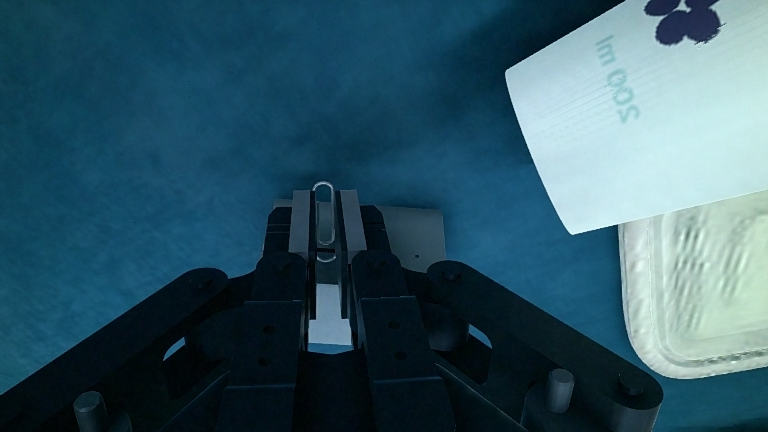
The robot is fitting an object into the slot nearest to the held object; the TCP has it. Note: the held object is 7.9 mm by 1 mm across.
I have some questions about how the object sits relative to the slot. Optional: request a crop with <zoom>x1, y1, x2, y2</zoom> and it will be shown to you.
<zoom>260, 140, 420, 300</zoom>
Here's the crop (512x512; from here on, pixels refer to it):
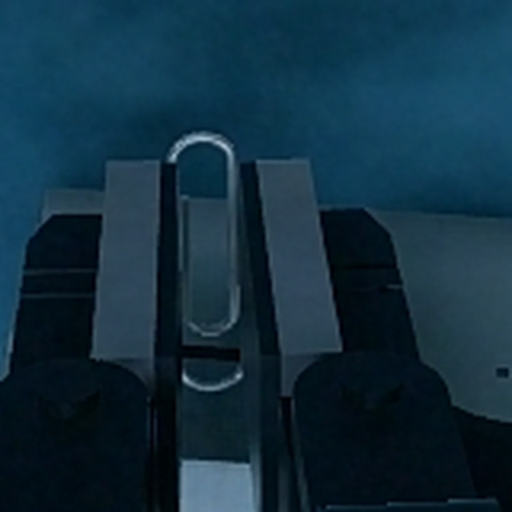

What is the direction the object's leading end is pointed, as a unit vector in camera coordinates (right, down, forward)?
[-0.03, 0.89, 0.46]

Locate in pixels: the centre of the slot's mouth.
(211, 353)

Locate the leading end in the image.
(211, 390)

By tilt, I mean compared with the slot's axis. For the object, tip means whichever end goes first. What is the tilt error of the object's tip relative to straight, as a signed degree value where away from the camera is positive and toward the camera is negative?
-11.8°

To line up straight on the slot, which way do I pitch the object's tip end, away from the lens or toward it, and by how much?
Away from the lens, 11.8°

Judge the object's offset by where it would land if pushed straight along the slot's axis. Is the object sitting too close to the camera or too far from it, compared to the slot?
Too close

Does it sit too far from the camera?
No.

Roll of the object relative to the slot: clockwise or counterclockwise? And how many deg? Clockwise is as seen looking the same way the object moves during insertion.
counterclockwise, 8.2°

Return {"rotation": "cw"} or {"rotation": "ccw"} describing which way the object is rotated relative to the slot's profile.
{"rotation": "ccw"}

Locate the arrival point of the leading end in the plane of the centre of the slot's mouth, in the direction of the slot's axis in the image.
(211, 405)

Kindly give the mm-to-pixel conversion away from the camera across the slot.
6.4

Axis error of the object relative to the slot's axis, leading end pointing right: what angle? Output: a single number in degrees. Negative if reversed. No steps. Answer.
1.7

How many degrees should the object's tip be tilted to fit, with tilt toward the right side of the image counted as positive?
-1.7°

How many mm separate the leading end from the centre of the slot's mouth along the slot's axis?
2.1 mm

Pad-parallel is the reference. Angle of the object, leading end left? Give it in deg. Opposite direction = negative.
-0.1
